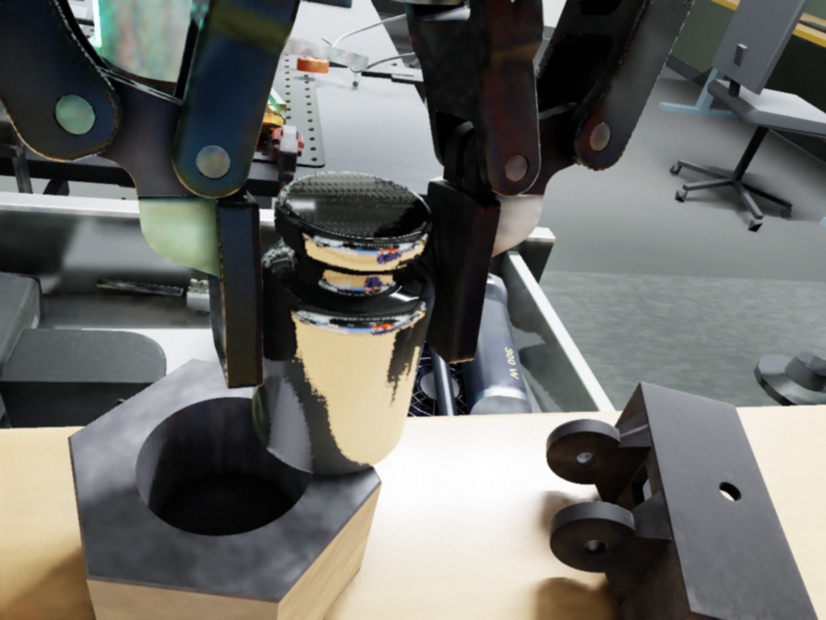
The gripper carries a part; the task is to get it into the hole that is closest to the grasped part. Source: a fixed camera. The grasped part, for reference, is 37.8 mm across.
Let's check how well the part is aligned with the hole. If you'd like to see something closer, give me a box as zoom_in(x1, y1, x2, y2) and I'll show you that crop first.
zoom_in(110, 60, 620, 570)
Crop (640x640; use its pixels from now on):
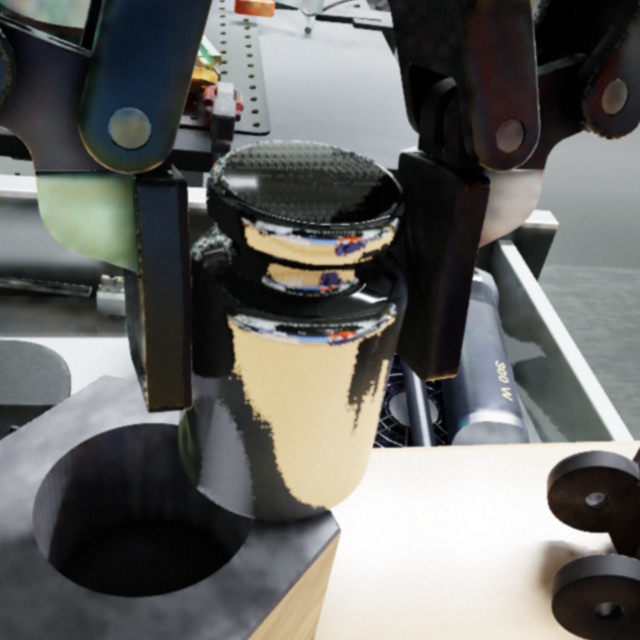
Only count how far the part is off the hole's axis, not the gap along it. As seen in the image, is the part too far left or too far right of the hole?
Too far right
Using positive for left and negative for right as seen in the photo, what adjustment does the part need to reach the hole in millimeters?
+22.7 mm
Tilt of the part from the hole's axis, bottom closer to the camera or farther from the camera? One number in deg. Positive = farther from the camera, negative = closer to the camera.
-1
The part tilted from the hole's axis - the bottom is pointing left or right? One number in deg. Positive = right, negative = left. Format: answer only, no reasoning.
+1
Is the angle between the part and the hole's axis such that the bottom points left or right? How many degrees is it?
Right, 1°
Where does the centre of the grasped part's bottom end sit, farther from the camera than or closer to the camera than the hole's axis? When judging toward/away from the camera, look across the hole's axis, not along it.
Farther
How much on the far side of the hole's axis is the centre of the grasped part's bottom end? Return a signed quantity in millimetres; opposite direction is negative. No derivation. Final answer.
+13.8
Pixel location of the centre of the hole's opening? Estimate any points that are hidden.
(148, 500)
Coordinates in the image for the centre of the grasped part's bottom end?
(275, 447)
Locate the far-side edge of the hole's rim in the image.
(162, 423)
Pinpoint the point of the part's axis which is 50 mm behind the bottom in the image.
(304, 232)
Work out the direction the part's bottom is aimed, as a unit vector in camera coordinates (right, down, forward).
[-0.17, 0.80, 0.57]
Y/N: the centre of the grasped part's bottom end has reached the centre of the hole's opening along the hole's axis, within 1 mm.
Yes
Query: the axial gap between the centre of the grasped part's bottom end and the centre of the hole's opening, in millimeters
0.6 mm
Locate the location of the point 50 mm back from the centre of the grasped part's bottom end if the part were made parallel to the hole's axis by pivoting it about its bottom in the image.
(307, 236)
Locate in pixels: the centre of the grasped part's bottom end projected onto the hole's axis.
(148, 498)
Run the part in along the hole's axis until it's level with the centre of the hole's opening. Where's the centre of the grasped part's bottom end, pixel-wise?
(275, 449)
